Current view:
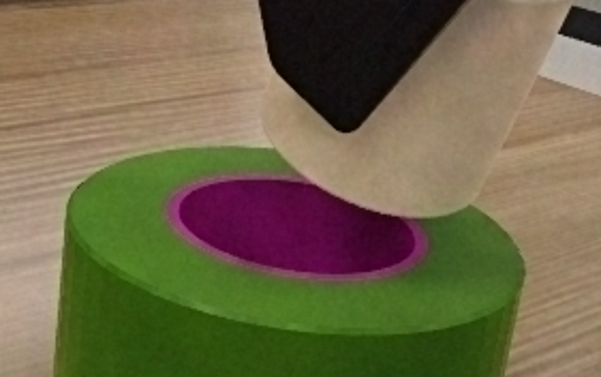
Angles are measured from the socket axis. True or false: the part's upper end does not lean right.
false
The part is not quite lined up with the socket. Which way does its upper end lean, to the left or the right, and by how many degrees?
To the right, 11°
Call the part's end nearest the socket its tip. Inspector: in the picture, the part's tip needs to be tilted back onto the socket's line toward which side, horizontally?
Right
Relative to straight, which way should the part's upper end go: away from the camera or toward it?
Its upper end should go away from the camera.
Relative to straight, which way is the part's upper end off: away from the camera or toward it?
Its upper end is off toward the camera.
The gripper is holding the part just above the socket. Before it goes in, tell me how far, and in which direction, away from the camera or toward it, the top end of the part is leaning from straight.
15 degrees, toward the camera
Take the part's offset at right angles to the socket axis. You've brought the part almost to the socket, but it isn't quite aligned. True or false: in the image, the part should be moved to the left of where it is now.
True
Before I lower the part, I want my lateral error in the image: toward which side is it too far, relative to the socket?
The right.
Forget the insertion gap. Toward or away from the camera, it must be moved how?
Away from the camera
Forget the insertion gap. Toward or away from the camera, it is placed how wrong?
Too much toward the camera
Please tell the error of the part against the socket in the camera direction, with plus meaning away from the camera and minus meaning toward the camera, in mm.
-2 mm
